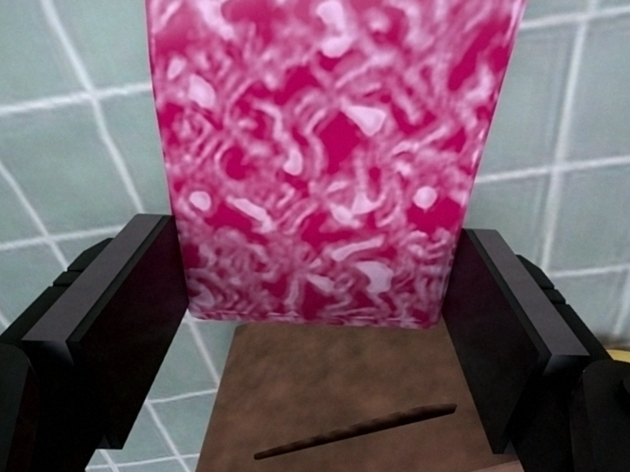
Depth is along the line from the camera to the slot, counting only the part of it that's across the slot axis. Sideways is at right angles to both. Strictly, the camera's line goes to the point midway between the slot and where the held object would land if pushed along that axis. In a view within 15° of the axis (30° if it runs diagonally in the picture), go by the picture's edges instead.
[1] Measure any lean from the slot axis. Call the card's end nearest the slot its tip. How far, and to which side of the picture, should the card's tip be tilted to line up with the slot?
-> 25° to the right

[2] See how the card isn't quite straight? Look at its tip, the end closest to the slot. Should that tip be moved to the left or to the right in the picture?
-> Right

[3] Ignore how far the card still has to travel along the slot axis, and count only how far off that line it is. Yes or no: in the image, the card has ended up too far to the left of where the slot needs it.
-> No
